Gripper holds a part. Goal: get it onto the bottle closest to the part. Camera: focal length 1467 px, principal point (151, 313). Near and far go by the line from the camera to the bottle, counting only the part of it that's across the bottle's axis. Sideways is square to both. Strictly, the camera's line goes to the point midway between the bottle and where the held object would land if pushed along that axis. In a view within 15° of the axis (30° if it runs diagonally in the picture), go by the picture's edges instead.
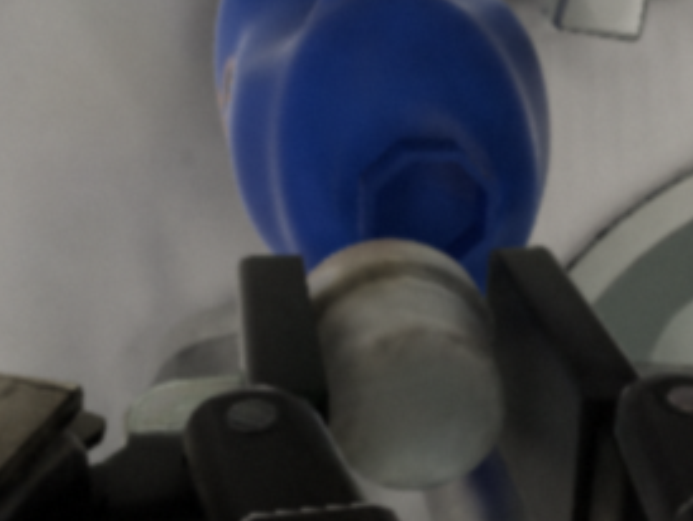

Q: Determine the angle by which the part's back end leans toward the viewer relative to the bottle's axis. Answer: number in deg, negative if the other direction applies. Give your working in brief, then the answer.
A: If it were straight, the part would be seen about 22° from end-on
It's seen about 22° from end-on
Its back end leans 22 - 22 = 0°
Answer: 0
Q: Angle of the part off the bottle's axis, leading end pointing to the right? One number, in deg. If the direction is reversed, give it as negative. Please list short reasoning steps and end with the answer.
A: Leading end at (383, 334)
20 mm back along its center line: (410, 399)
If it were straight, that would be at (407, 401)
The difference has a component of 3.6 px to the right
At about 9.29 px/mm, that's 3.6 / 9.29 = 0.4 mm
Its back end leans asin(0.4 / 20) = 1° that way, so its leading end points to the left
Answer: -1
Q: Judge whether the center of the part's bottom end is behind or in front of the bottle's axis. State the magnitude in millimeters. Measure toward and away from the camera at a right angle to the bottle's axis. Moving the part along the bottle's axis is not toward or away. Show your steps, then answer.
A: Leading end at (383, 334), bottle at (430, 216)
Gap along the axis ≈ 31.3 mm
Pushed straight on, it lands at (355, 255)
Its miss has a component of 4.9 px away from the viewer
Scale that way ≈ 6.72 px/mm
Offset = 4.9 / 6.72 = 0.7 mm
Answer: 0.7 mm behind
